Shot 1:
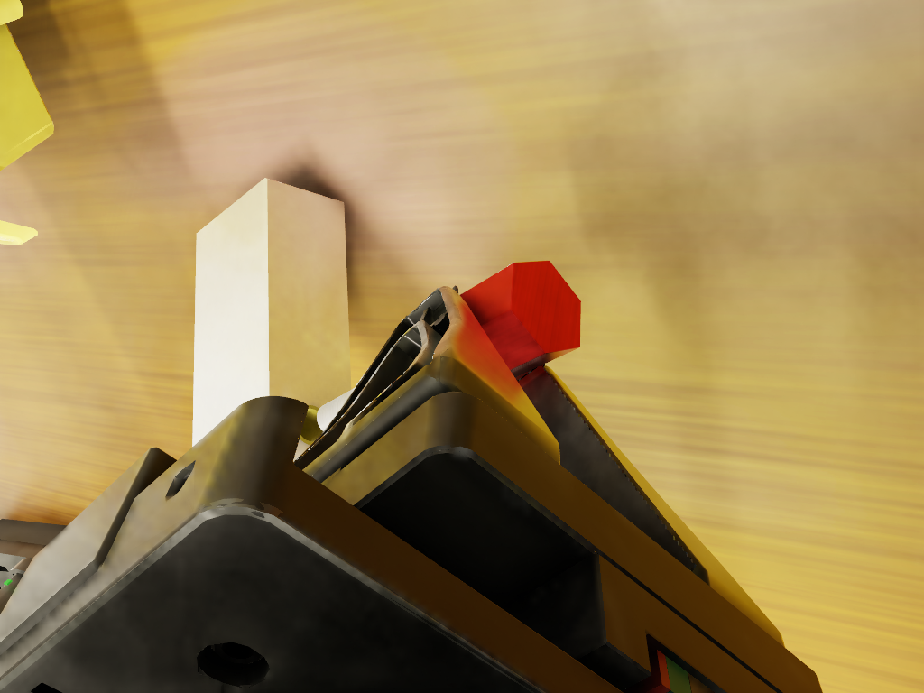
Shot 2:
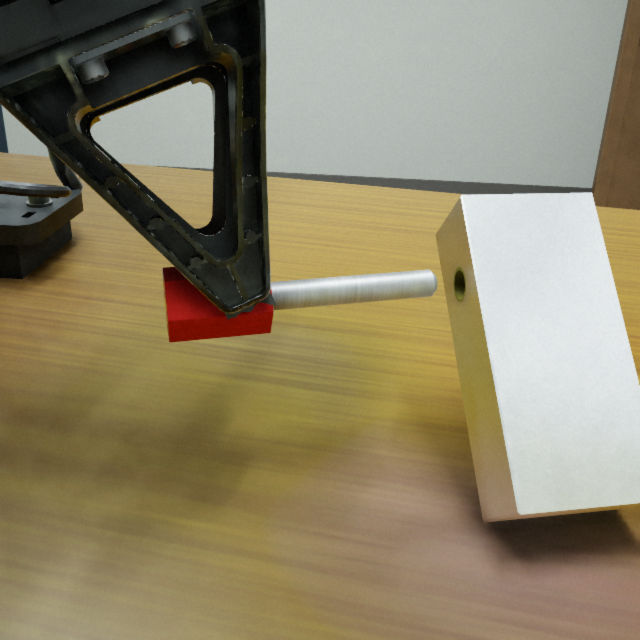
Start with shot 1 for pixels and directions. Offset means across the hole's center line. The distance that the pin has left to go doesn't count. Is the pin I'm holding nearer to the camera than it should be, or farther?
It's nearer than it should be.
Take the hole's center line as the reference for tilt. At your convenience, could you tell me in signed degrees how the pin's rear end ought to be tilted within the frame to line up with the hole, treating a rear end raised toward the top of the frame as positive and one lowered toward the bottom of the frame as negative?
-4°
